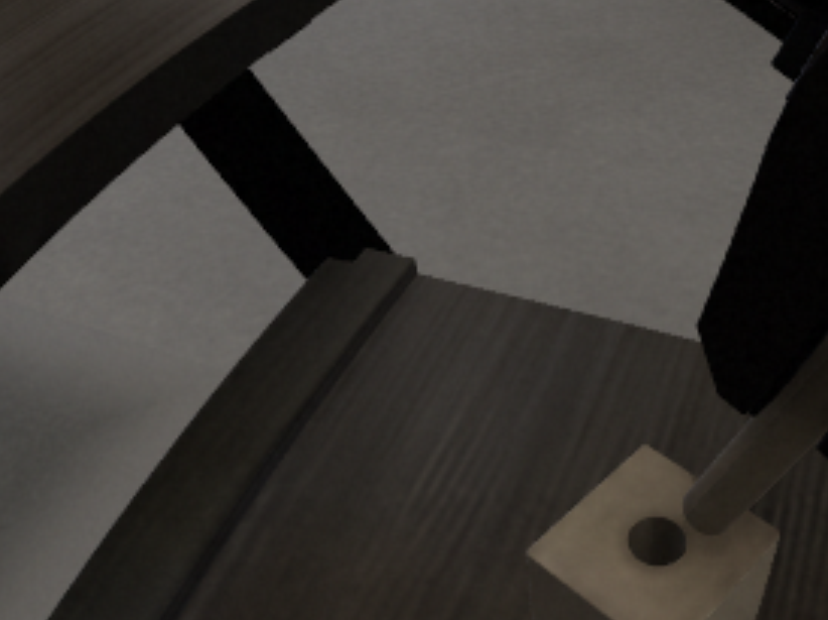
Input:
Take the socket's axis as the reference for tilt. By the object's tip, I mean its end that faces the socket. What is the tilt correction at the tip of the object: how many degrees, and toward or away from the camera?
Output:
7° toward the camera
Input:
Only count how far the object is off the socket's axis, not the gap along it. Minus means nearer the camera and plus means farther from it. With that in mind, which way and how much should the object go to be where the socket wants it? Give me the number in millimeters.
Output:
-3 mm
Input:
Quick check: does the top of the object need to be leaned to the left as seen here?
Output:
Yes.
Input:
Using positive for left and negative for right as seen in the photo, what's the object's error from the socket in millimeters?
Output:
-7 mm
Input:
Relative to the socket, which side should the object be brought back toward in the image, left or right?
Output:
Left
